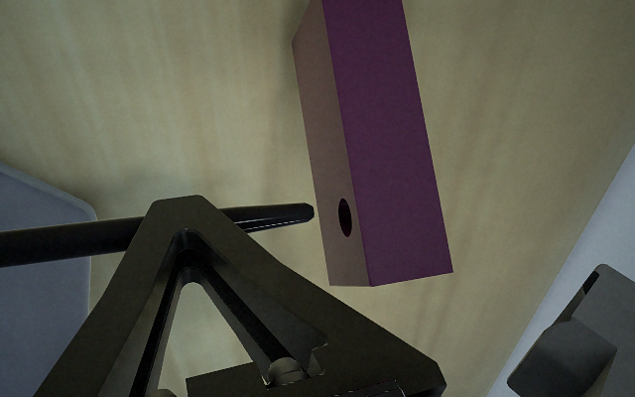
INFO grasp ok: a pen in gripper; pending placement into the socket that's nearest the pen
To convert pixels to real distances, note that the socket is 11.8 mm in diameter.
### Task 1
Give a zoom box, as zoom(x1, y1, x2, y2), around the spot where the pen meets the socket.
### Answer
zoom(170, 110, 360, 300)
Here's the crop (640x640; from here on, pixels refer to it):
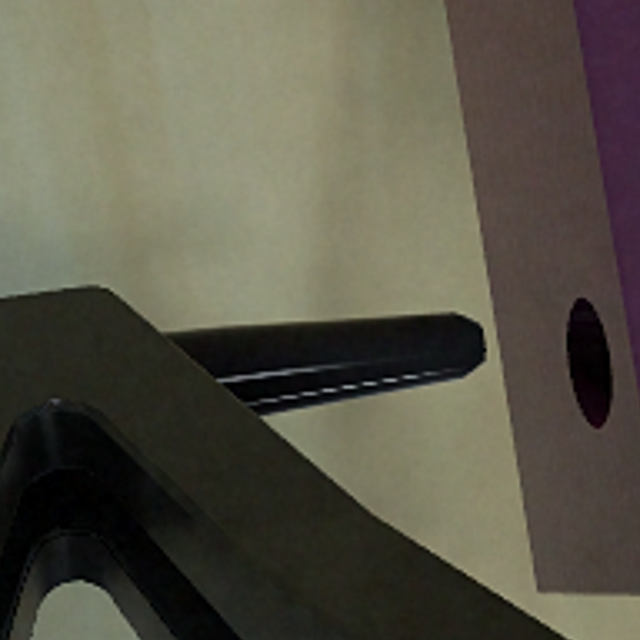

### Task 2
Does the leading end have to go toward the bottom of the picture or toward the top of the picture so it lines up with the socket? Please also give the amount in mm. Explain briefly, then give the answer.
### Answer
Leading end at [480, 342], socket at [588, 363]
Gap along the axis ≈ 10.9 mm
Pushed straight in, it lands at [599, 327]
Its miss has a component of 34.0 px toward the top of the picture
Scale that way ≈ 11.25 px/mm
Offset = 34.0 / 11.25 = 3.0 mm
Answer: 3.0 mm down

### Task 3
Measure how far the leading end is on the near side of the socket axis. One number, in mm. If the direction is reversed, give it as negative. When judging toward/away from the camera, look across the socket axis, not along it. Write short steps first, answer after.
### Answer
Leading end at [480, 342], socket at [588, 363]
Gap along the axis ≈ 10.9 mm
Pushed straight in, it lands at [599, 327]
Its miss has a component of 14.8 px to the near side
Scale that way ≈ 3.66 px/mm
Offset = 14.8 / 3.66 = 4.0 mm
Answer: +4.0

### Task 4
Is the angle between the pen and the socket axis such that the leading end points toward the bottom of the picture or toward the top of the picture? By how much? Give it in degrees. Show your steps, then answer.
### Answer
Leading end at [480, 342]
10 mm back along its center line: [367, 356]
If it were straight, that would be at [367, 357]
The difference has a component of 0.7 px toward the top of the picture
At about 11.85 px/mm, that's 0.7 / 11.85 = 0.1 mm
Its back end leans asin(0.1 / 10) = 1° that way, so its leading end points toward the bottom of the picture
Answer: 1° down
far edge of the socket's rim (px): [568, 365]
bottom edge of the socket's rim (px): [597, 428]
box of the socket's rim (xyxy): [566, 297, 612, 428]
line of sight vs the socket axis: 71°
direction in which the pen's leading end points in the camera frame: [0.96, -0.11, 0.27]
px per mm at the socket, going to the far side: 3.6
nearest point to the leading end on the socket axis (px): [473, 378]
